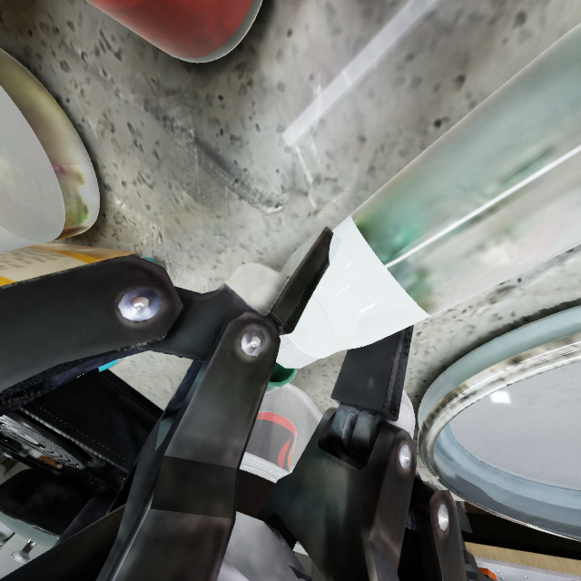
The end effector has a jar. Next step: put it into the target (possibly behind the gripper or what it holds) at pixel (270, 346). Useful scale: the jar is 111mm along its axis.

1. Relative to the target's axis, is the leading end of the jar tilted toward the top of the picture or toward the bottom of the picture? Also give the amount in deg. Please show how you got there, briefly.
Leading end at (285, 331)
50 mm back along its center line: (376, 269)
If it were straight, that would be at (375, 266)
The difference has a component of 2.9 px toward the bottom of the picture
At about 2.85 px/mm, that's 2.9 / 2.85 = 1.0 mm
Its rear end leans asin(1.0 / 50) = 1° that way, so its leading end points toward the top of the picture
=> up, 1 degree

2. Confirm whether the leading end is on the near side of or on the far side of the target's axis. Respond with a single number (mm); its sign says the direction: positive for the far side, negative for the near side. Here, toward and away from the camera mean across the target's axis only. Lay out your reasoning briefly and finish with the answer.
Leading end at (285, 331), target at (270, 346)
Gap along the axis ≈ 16.9 mm
Pushed straight in, it lands at (264, 346)
Its miss has a component of 5.0 px to the near side
Scale that way ≈ 1.34 px/mm
Offset = 5.0 / 1.34 = 3.7 mm
=> -3.7

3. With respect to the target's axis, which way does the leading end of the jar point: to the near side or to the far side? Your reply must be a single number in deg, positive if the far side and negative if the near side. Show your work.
If it were straight, the jar would be seen about 52° from end-on
It's seen about 50° from end-on
Its rear end leans 52 - 50 = 2° to the near side, so its leading end points to the far side
=> 2
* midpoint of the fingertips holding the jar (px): (353, 282)
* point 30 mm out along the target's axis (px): (309, 318)
